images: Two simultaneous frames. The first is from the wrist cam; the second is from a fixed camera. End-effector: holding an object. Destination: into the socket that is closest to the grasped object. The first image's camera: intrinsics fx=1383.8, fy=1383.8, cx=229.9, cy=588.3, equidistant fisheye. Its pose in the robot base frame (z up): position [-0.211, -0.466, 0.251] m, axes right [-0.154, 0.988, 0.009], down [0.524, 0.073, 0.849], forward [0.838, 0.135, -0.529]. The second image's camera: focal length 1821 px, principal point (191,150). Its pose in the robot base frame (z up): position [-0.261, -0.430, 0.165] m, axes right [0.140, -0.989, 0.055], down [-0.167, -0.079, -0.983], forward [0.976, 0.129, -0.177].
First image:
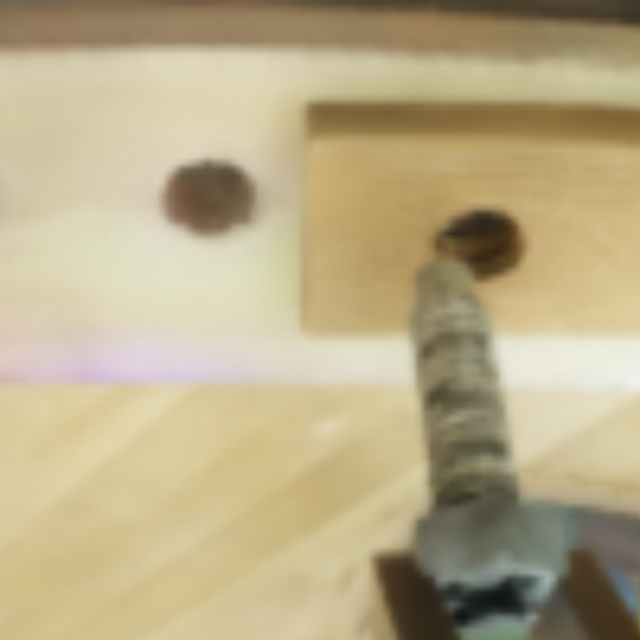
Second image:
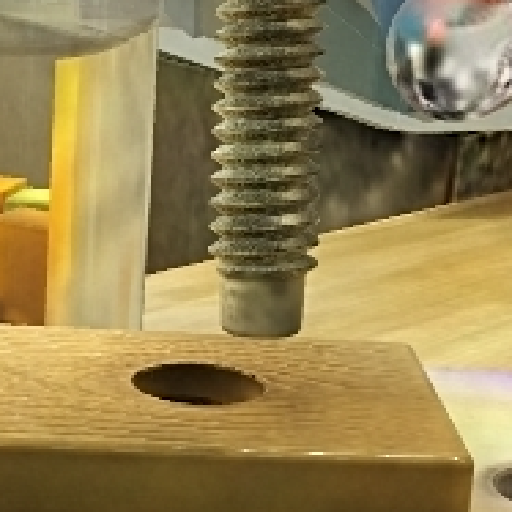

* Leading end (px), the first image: (442,275)
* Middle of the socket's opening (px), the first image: (479,247)
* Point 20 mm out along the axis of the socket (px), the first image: (498,350)
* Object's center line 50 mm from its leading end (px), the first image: (488,594)
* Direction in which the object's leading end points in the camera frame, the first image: [-0.03, -0.89, 0.45]
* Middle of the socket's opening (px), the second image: (199,383)
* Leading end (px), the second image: (260,333)
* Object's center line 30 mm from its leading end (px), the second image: (270,42)
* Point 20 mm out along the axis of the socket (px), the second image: (210,194)
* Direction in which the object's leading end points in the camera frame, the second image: [-0.03, 1.00, 0.09]
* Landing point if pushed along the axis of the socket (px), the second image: (257,384)
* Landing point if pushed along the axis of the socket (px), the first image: (438,248)
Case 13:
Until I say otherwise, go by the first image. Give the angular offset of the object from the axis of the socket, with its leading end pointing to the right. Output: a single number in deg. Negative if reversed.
0
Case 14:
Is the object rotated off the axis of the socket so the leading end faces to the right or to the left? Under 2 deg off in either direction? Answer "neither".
neither
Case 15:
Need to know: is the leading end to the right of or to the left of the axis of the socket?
Left
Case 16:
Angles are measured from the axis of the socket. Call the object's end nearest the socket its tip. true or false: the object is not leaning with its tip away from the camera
true
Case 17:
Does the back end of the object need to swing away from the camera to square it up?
No
